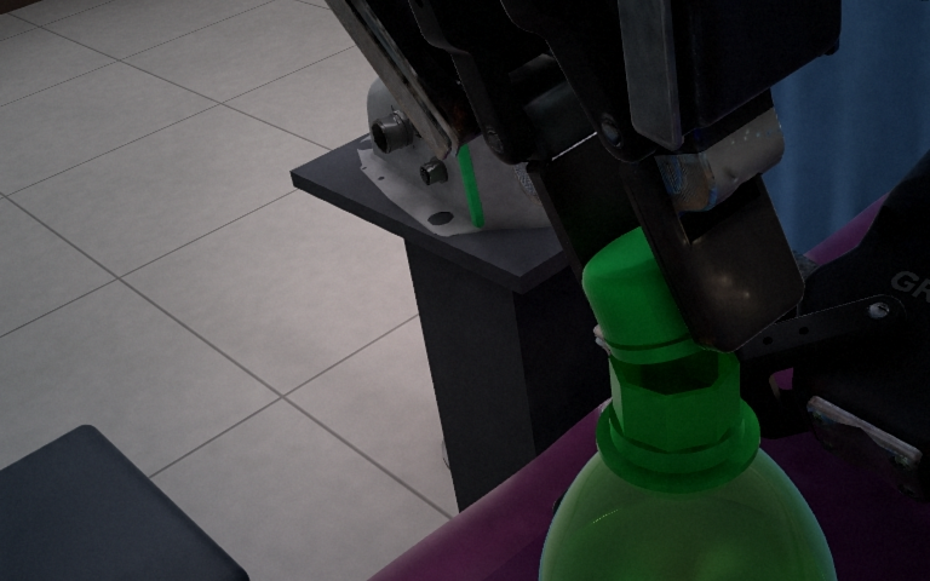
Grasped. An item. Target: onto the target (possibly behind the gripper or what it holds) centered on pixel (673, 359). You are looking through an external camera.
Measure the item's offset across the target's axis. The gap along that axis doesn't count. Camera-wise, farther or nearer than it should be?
Farther
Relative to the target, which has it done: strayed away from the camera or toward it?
away
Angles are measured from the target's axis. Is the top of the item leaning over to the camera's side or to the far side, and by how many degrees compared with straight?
To the far side, 10 degrees.
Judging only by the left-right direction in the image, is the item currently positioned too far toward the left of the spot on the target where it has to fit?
No
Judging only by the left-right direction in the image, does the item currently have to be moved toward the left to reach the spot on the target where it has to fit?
Yes
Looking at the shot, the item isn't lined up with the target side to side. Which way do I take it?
Left
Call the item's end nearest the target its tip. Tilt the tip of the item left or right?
Left
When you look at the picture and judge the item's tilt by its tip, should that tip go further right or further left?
The tip should go further left.
